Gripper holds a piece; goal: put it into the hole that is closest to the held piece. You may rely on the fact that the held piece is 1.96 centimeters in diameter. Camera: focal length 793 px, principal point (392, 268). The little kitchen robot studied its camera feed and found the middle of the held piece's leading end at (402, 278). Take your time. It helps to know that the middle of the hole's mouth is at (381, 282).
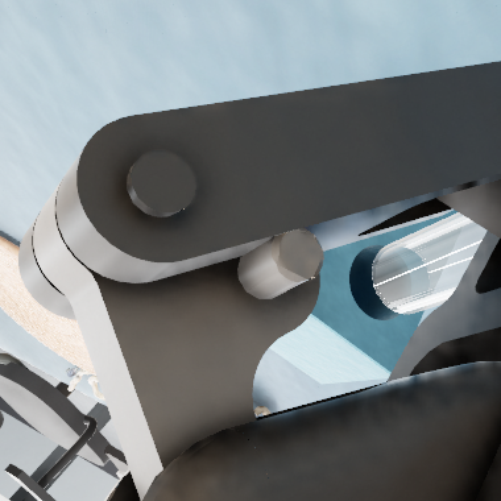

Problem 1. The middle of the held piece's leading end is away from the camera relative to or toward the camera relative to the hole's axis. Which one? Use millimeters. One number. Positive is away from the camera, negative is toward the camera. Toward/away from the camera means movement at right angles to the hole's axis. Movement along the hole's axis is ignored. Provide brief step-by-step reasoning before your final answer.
Leading end at (402, 278), hole at (381, 282)
Gap along the axis ≈ 2.0 mm
Pushed straight in, it lands at (397, 279)
Its miss has a component of 16.6 px away from the camera
Scale that way ≈ 2.98 px/mm
Offset = 16.6 / 2.98 = 5.6 mm
Answer: +5.6

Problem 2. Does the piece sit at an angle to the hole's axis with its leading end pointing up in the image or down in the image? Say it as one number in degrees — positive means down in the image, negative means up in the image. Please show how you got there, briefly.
Leading end at (402, 278)
20 mm back along its center line: (447, 261)
If it were straight, that would be at (450, 266)
The difference has a component of 5.6 px up in the image
At about 4.04 px/mm, that's 5.6 / 4.04 = 1.4 mm
Its rear end leans asin(1.4 / 20) = 4° that way, so its leading end points down in the image
Answer: +4

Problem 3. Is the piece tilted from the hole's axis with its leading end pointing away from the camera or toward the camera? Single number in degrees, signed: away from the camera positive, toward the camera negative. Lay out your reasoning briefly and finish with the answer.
If it were straight, the piece would be seen about 38° from end-on
It's seen about 36° from end-on
Its rear end leans 38 - 36 = 2° toward the camera, so its leading end points away from the camera
Answer: +2

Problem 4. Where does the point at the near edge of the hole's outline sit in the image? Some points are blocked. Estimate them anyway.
(350, 290)

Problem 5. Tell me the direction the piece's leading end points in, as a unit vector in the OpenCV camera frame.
[-0.55, 0.22, 0.81]

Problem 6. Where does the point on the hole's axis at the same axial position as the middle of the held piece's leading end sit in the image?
(385, 281)
